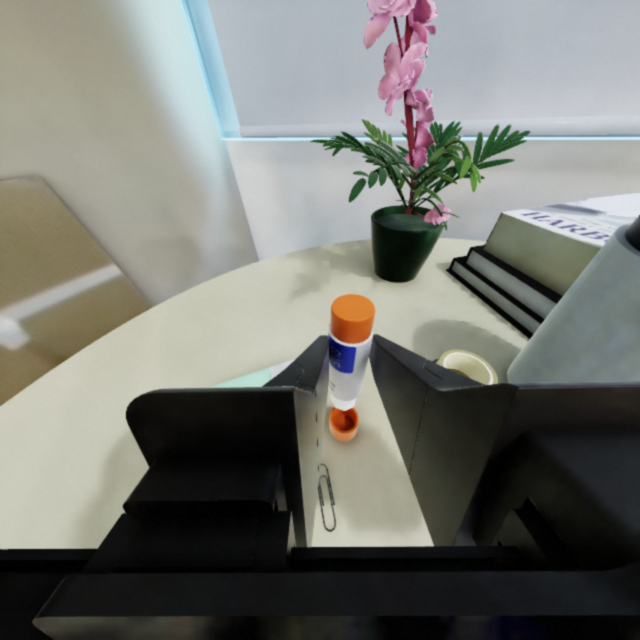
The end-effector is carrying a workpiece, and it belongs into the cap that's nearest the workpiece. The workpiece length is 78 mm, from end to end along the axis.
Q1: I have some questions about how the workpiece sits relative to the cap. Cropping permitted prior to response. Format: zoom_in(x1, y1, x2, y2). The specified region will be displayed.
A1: zoom_in(270, 340, 390, 460)
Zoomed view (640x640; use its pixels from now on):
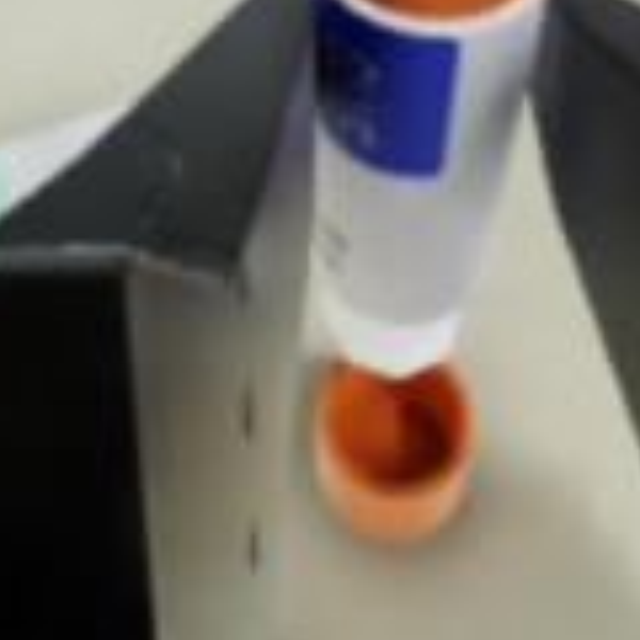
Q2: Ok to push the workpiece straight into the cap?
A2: Not yet. Shift the workpiece 1.5 mm right and 2.5 mm towards the camera. Then slide it straight in.
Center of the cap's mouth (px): [395, 414]
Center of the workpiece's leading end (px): [392, 311]
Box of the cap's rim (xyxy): [328, 348, 462, 485]
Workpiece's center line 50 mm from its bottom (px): [419, 51]
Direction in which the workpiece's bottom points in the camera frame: [0.02, 0.73, 0.68]
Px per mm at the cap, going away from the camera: 7.4
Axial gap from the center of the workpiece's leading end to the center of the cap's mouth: 25.4 mm
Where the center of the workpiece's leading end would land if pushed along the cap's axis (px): [385, 394]
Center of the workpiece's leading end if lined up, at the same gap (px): [403, 332]
